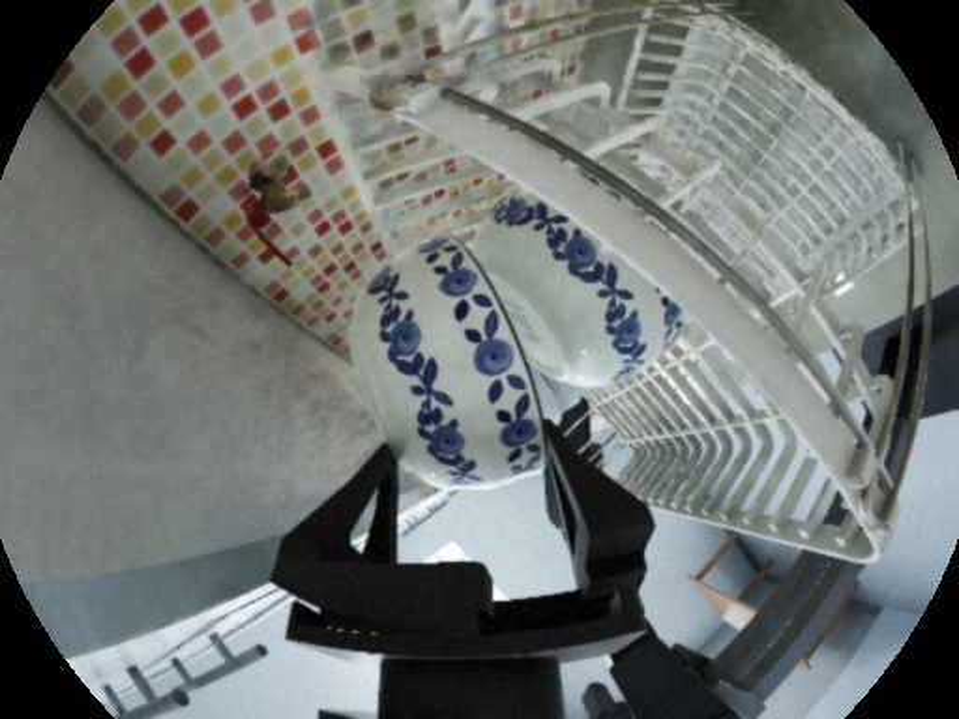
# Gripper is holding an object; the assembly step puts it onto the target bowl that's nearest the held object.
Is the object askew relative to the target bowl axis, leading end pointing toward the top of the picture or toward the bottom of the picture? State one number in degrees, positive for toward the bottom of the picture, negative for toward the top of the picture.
+17

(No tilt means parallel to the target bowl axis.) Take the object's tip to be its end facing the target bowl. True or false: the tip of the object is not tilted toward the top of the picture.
True

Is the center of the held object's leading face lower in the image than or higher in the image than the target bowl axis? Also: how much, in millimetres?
0.6 mm lower

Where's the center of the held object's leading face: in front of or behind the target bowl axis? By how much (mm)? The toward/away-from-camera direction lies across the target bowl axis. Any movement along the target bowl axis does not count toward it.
Unclear from this view: probably between 6.0 mm in front and 12.0 mm behind. A closer look or another angle would help.

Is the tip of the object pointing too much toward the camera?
No

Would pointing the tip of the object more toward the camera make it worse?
No
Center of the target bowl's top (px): [518, 326]
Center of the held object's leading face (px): [484, 355]
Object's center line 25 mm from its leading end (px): [446, 371]
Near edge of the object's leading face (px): [517, 332]
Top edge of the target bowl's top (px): [472, 271]
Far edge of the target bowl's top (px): [505, 337]
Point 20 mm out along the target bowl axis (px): [493, 346]
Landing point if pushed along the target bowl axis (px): [519, 327]
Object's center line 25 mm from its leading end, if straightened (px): [452, 382]
